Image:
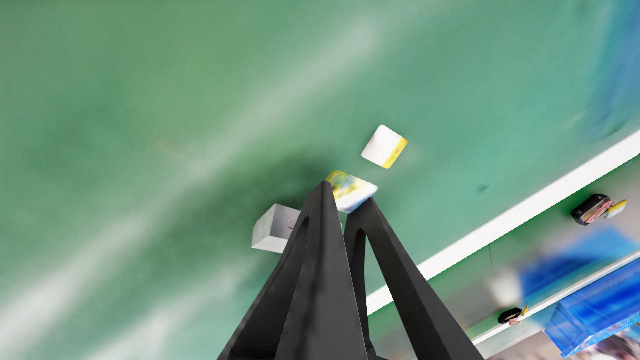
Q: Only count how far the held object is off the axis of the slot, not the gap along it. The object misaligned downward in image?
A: No
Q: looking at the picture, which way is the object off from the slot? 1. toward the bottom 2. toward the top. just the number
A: 2
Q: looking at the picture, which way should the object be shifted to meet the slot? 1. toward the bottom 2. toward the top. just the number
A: 1
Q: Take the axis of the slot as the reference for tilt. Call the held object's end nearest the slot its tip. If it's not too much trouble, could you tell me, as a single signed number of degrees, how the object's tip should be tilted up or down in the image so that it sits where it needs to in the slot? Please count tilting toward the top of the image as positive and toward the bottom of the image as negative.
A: +11°
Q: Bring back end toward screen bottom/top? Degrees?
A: Toward screen bottom, 11°
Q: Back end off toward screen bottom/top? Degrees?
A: Toward screen top, 11°
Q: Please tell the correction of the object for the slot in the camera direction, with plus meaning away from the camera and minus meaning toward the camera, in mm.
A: -4 mm
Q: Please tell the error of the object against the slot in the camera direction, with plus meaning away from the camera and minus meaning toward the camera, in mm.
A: +4 mm
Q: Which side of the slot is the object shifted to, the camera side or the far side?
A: The far side, 4 mm.
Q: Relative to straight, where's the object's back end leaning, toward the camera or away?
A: It's leaning away from the camera.
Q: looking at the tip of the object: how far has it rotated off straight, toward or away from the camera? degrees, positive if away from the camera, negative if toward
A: -6°
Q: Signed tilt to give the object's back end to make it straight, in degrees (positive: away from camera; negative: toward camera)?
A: -6°
